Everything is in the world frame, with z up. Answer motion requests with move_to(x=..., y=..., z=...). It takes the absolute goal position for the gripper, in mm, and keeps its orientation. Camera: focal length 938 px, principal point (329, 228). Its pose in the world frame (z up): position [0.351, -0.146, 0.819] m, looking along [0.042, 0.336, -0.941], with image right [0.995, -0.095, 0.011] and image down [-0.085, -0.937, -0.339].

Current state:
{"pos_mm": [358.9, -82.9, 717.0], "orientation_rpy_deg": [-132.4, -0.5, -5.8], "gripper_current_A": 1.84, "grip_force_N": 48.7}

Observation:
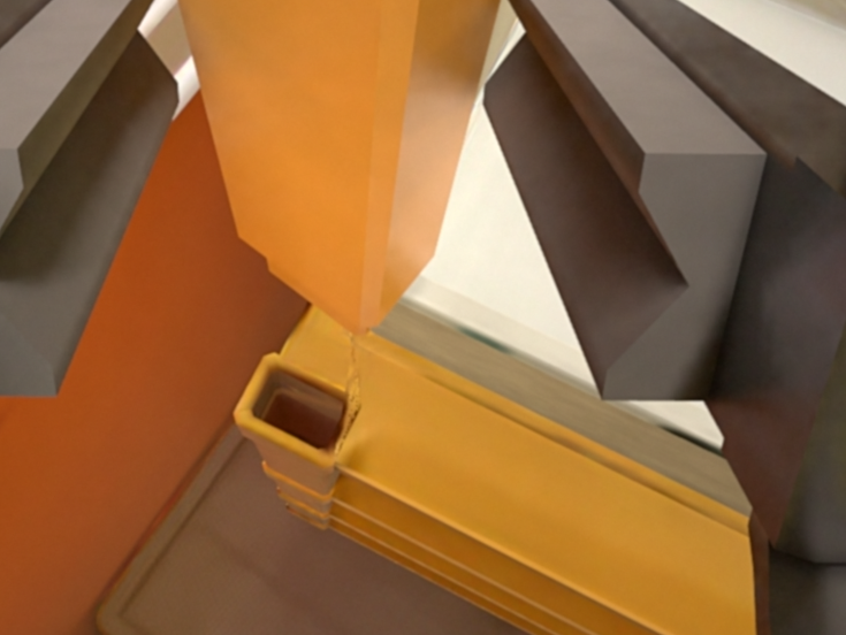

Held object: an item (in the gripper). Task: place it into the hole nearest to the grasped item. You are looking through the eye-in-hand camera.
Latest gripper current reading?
1.84 A
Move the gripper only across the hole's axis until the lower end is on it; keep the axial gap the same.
move_to(x=348.0, y=-91.4, z=717.0)
